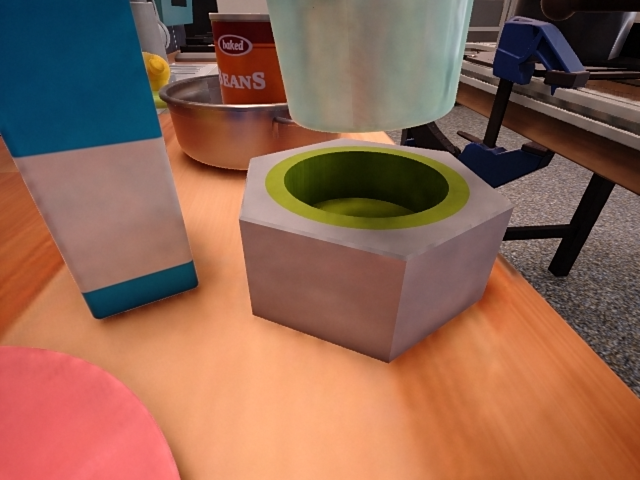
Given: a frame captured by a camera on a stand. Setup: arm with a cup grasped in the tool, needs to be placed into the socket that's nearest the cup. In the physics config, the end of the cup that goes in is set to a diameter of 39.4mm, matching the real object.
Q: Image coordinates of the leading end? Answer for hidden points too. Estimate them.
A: [369, 113]
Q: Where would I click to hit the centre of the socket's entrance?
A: [364, 177]
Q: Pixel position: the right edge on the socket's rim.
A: [447, 182]
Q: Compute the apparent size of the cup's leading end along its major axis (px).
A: 161 px
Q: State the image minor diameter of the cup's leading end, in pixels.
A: 36 px
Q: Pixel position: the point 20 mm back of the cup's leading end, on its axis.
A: [367, 12]
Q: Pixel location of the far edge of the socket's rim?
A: [366, 151]
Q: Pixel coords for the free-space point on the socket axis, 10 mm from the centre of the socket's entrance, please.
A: [367, 139]
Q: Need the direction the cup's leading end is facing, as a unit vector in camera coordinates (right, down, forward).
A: [0.09, 0.85, 0.52]
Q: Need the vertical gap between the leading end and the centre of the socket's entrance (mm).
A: 15.8 mm
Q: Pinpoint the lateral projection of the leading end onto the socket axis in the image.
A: [369, 114]
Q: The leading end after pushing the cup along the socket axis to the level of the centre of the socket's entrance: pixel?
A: [364, 176]
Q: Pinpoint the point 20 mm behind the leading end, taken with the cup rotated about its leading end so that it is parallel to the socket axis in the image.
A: [377, 12]
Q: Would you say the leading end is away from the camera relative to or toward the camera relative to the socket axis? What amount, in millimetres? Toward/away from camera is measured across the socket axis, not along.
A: Away, 0.8 mm
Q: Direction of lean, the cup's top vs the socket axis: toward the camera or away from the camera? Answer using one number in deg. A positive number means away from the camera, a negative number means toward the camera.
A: 1
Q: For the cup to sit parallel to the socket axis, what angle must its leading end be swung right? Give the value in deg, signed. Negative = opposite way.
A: -6
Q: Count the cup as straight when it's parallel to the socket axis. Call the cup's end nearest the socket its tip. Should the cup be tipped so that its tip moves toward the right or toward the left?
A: Its tip should move toward the left.
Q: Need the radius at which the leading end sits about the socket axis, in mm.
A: 0.8 mm
